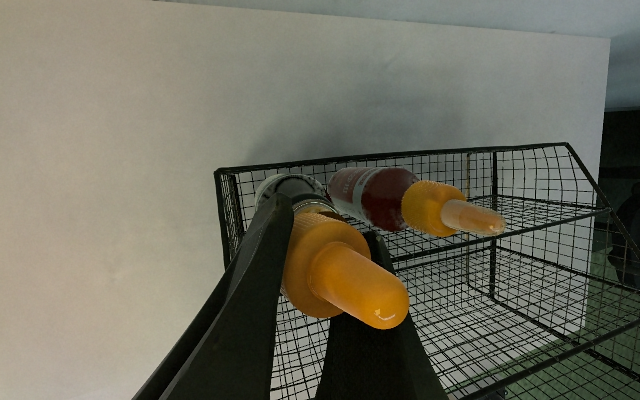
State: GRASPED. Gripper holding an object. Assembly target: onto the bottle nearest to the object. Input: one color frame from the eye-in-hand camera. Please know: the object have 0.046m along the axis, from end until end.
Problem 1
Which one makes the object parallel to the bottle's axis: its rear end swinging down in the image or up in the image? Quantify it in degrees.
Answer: down, 4°

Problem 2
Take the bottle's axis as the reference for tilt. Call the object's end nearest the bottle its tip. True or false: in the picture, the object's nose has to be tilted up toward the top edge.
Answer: True

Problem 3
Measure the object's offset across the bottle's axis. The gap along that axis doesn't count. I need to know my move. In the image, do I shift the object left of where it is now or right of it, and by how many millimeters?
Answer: Right of it, 9.9 mm

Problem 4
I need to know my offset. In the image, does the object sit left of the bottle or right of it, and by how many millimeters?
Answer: Left of it, 9.9 mm

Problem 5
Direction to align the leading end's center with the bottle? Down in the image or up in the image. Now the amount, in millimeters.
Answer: up, 2.0 mm

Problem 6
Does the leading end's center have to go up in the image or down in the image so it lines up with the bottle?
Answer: up

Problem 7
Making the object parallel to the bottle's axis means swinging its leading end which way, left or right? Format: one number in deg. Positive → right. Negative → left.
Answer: 9

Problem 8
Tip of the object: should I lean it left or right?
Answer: Right.
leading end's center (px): (307, 255)
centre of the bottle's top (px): (324, 240)
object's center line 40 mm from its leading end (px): (376, 302)
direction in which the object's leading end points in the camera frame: [-0.43, -0.04, 0.90]
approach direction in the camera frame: [-0.28, -0.12, 0.95]
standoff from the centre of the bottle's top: 9.5 mm
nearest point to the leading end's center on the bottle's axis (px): (332, 247)
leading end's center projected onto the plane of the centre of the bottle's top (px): (302, 247)
